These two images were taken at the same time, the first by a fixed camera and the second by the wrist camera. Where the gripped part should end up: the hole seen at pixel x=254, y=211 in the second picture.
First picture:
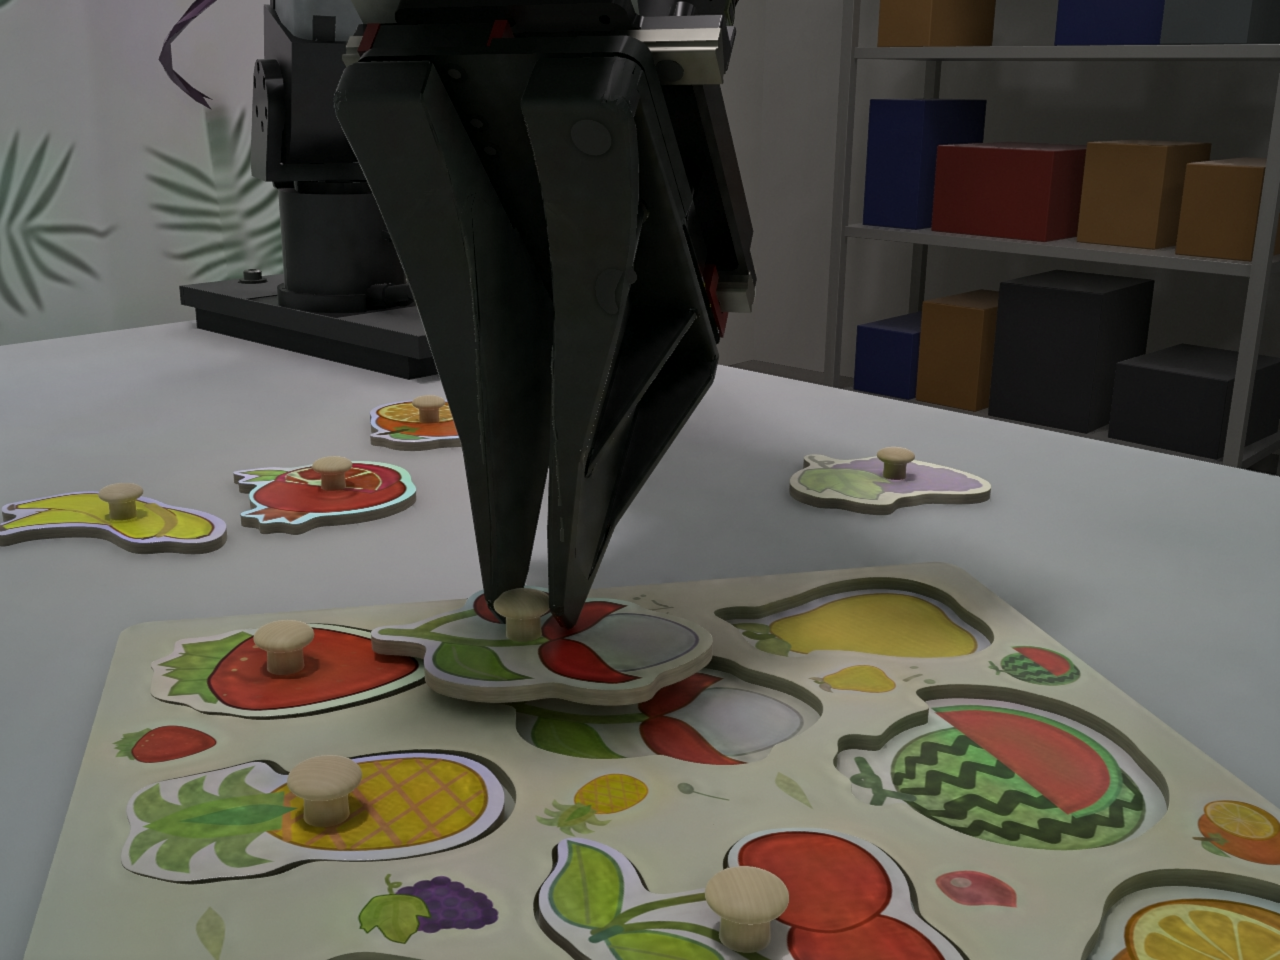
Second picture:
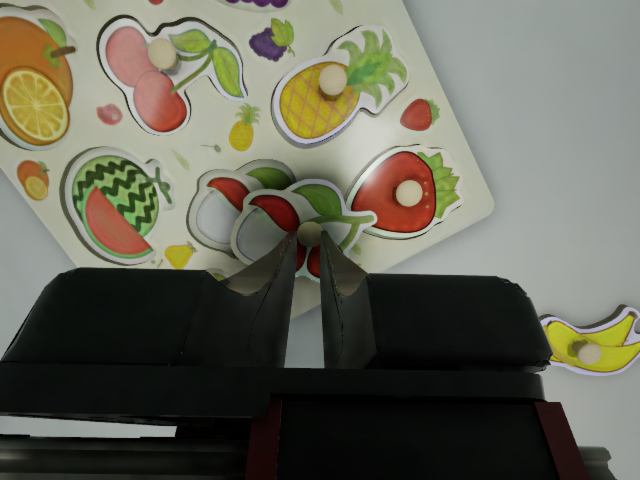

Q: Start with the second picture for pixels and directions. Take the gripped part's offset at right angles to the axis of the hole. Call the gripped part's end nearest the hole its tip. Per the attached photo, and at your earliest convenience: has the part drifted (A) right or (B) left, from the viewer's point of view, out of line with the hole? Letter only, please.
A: A
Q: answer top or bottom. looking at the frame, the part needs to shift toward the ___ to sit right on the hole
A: top
